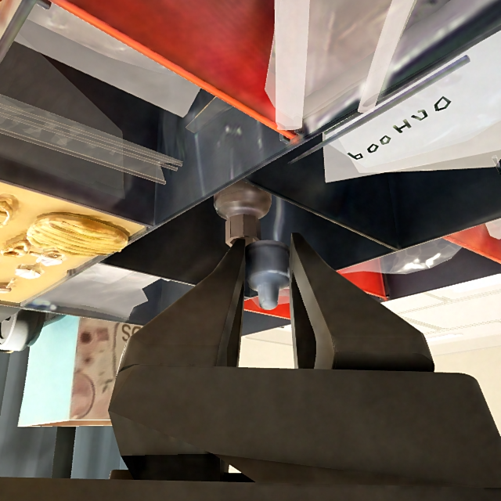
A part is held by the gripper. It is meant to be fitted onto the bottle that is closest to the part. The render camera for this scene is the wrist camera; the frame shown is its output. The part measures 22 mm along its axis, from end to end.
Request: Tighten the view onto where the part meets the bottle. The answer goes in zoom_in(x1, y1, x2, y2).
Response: zoom_in(200, 220, 340, 360)
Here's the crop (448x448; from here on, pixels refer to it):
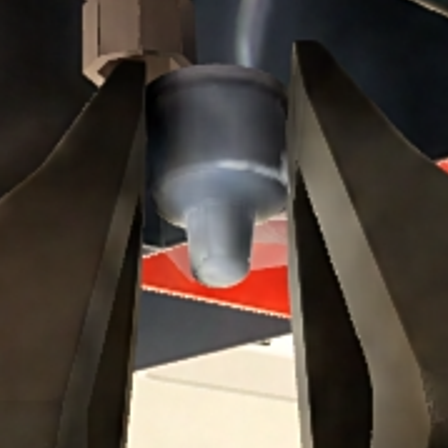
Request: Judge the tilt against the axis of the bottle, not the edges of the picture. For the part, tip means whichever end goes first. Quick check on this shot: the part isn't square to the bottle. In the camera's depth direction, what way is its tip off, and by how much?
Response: Away from the camera, 8°
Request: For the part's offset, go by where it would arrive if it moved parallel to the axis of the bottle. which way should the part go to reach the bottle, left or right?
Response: left
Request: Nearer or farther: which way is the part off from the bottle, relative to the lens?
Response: Farther
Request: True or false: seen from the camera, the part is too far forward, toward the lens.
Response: False
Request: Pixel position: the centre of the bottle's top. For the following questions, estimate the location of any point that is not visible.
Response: (140, 71)
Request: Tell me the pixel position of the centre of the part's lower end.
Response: (214, 100)
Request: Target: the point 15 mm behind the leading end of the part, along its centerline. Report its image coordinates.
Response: (218, 220)
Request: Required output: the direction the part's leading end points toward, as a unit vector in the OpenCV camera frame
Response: [-0.01, -0.86, 0.50]
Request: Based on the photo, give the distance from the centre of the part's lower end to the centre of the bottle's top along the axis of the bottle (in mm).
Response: 3.2
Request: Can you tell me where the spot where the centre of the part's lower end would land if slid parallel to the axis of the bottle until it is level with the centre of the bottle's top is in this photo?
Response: (212, 73)
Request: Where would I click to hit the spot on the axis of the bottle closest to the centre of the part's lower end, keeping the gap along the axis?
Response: (141, 98)
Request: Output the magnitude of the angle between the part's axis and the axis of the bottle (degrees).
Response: 8
